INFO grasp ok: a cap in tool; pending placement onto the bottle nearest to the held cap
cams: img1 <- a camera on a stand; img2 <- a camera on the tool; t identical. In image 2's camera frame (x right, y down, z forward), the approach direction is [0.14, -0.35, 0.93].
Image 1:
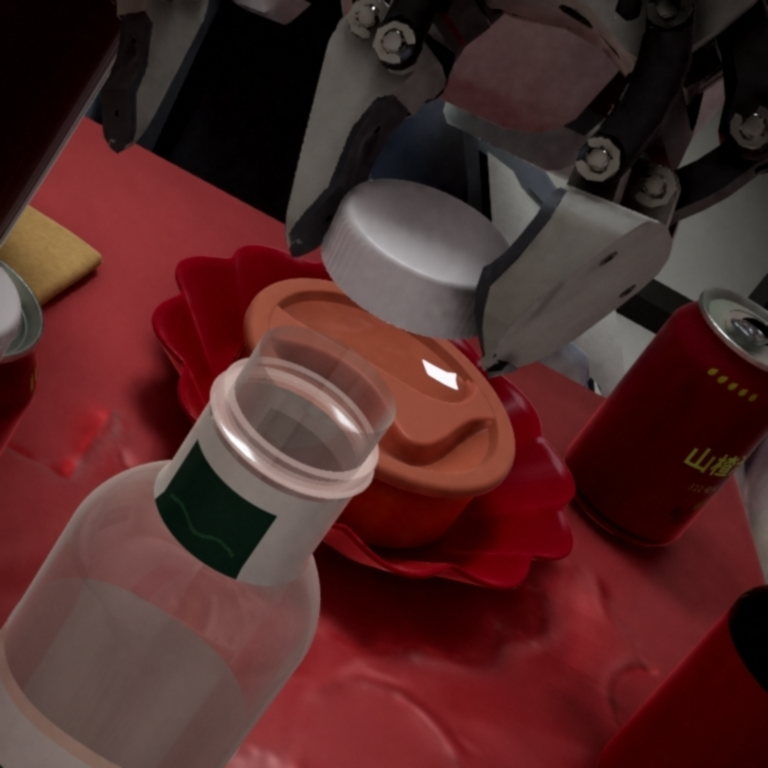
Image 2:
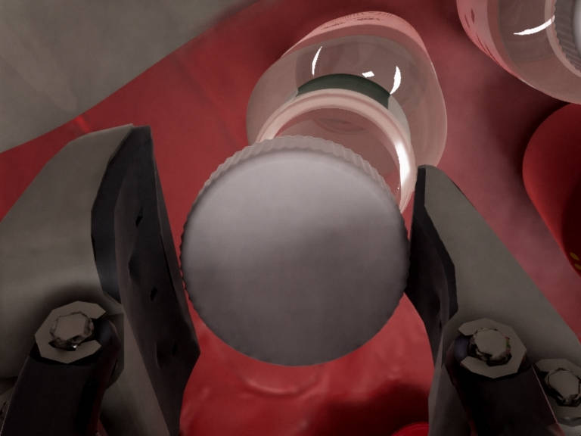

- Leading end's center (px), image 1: (409, 280)
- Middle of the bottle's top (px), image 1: (302, 416)
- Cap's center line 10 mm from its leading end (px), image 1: (427, 243)
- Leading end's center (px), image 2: (295, 241)
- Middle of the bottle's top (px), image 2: (330, 176)
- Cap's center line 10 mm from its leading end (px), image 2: (294, 258)
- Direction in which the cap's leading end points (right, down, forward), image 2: [0.03, -0.26, 0.97]
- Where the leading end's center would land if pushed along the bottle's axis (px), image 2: (319, 175)
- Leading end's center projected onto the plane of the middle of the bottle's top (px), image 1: (311, 425)
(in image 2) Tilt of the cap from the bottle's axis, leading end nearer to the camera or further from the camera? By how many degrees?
7° further
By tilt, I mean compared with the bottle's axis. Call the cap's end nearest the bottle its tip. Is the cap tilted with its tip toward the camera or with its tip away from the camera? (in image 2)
It's tilted 7° with its tip away from the camera.
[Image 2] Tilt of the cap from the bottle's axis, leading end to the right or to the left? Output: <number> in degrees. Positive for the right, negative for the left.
-5
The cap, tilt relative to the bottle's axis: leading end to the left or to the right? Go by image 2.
Left
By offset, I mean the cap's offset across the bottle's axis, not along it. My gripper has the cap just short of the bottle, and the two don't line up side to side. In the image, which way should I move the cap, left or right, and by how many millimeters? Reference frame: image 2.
Right, 3 mm
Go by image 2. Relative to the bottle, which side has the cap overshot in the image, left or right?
Left
